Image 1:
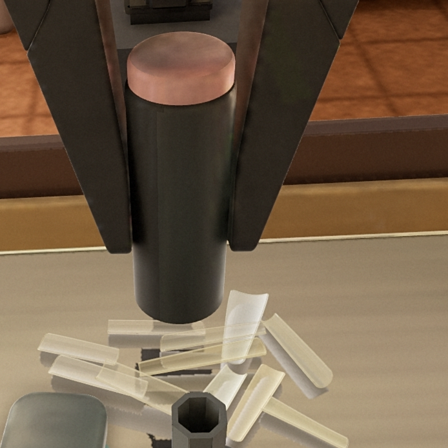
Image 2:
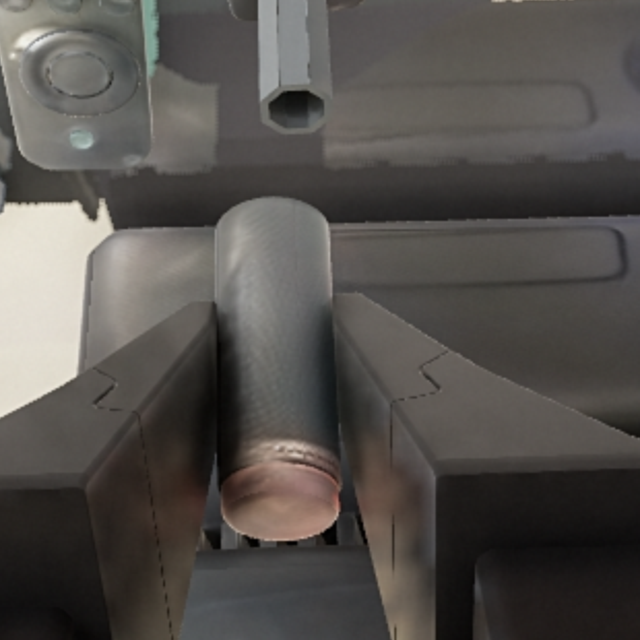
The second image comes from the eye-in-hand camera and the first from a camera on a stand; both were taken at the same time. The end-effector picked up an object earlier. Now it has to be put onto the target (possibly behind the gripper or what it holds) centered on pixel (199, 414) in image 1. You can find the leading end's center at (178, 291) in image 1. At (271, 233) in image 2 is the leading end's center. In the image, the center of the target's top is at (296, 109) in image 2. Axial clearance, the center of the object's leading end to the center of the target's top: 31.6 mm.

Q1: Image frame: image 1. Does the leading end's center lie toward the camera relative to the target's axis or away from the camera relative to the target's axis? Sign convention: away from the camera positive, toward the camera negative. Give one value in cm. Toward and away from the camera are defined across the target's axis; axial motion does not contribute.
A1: 0.68
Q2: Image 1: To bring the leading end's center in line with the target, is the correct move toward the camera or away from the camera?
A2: toward
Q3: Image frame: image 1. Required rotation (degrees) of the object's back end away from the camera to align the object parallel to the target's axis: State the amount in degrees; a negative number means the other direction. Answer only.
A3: -1
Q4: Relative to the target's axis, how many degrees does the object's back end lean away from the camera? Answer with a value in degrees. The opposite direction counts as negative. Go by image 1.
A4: 1
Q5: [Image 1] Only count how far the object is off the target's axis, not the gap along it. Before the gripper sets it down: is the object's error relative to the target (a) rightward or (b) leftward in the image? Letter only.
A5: b
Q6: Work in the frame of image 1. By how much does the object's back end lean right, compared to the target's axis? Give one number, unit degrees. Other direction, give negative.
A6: 0
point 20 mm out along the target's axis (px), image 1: (201, 357)
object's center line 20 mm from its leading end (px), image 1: (179, 208)
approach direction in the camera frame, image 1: [0.05, 0.68, 0.73]
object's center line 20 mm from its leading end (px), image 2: (275, 343)
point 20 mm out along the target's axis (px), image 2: (299, 201)
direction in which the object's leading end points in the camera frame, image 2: [0.04, -0.81, 0.59]
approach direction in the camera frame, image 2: [0.04, -0.82, 0.58]
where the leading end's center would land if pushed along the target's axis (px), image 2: (268, 82)
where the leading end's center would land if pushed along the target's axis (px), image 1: (178, 389)
